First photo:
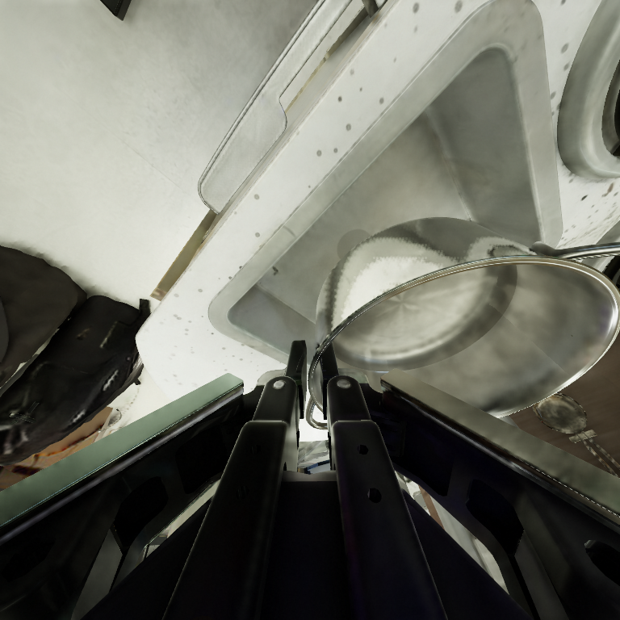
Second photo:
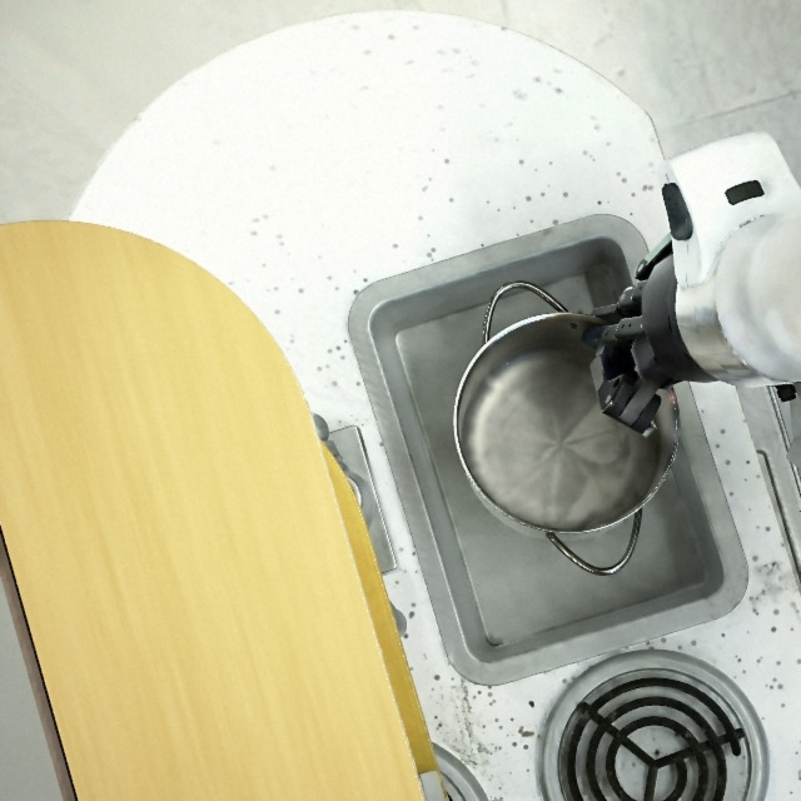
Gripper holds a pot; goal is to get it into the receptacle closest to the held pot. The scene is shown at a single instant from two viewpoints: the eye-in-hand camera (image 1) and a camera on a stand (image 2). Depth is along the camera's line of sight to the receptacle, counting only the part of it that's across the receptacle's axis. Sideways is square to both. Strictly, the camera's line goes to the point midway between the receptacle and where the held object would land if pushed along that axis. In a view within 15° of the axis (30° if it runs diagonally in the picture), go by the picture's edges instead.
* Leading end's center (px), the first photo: [401, 301]
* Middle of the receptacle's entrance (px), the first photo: [383, 285]
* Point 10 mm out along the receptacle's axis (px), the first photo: [388, 291]
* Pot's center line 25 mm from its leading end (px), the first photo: [414, 327]
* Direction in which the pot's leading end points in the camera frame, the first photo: [-0.01, -0.65, 0.76]
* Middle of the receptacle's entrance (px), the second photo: [546, 447]
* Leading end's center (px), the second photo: [560, 444]
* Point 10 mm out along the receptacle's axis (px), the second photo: [545, 446]
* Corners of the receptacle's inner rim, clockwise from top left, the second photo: [364, 308], [616, 229], [730, 589], [474, 668]
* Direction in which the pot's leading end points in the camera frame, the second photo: [0.00, 0.22, 0.97]
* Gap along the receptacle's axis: 33.2 mm
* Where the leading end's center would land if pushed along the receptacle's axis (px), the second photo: [560, 449]
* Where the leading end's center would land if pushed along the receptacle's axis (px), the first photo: [382, 276]

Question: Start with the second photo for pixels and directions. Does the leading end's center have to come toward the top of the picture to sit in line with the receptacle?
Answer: Yes

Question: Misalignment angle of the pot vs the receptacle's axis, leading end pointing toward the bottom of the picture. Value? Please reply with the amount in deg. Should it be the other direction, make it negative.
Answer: 7

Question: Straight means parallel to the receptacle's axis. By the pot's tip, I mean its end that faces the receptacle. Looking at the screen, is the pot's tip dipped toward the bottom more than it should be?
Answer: Yes

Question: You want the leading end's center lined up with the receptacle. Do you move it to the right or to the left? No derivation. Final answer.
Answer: Left

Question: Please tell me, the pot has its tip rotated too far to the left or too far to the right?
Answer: Too far to the left.

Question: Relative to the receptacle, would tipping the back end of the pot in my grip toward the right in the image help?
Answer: No
